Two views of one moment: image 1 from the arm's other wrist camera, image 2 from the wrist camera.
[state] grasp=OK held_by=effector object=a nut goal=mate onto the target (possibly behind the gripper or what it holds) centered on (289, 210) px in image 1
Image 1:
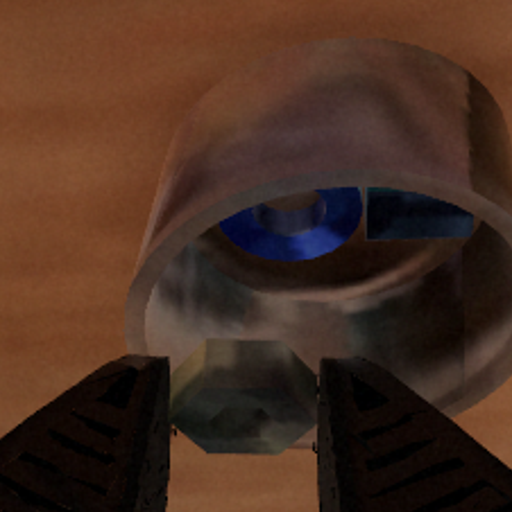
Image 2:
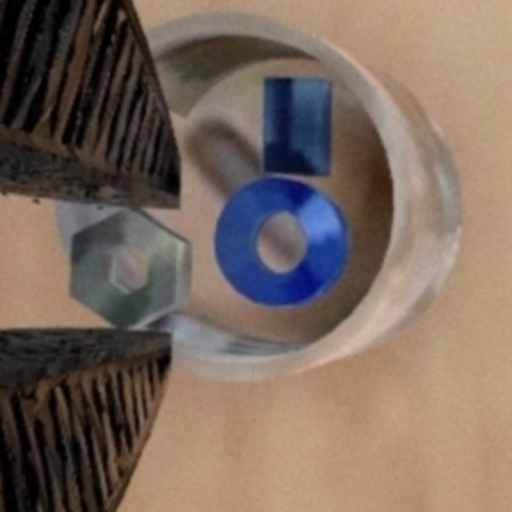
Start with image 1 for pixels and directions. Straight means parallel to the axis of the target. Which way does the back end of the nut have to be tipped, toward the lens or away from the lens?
Toward the lens

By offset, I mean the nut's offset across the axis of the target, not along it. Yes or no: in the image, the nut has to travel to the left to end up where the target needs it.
No

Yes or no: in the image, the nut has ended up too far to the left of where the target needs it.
Yes

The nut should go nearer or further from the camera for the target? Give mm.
Further, 5.2 mm.
